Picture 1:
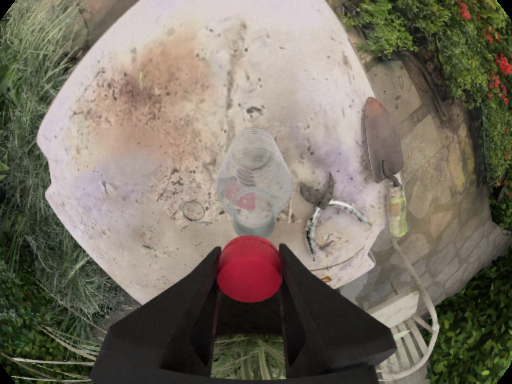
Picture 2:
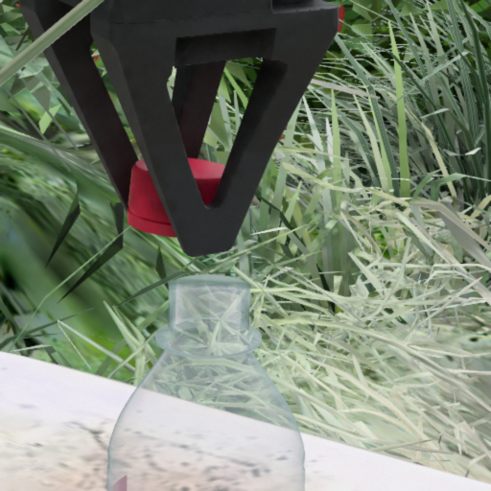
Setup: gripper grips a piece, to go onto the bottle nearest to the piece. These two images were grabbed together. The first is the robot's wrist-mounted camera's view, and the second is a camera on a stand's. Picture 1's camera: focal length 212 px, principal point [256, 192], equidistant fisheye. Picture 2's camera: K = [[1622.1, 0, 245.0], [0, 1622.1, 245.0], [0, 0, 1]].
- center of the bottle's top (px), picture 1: [253, 224]
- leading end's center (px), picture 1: [250, 259]
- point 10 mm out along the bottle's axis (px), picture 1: [253, 234]
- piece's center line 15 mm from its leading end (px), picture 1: [249, 278]
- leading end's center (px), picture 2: [179, 224]
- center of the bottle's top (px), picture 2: [209, 287]
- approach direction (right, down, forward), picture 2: [-0.02, 0.95, 0.30]
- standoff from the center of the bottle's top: 20.4 mm
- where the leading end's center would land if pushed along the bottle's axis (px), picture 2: [179, 289]
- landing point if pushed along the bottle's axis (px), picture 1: [250, 237]
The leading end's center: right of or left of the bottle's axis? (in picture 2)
left
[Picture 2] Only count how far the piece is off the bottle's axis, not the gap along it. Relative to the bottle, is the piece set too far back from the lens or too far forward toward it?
Too far forward toward the lens, 2.0 mm.
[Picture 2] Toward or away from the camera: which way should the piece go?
Away from the camera
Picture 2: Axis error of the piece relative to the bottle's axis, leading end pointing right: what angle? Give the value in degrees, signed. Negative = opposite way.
-4.3
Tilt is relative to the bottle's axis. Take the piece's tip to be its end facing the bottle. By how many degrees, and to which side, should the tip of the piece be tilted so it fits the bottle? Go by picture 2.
4.3° to the right
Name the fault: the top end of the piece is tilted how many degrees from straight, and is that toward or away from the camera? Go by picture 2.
2.9 degrees away from the camera
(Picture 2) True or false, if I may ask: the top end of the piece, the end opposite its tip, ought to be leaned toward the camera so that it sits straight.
True
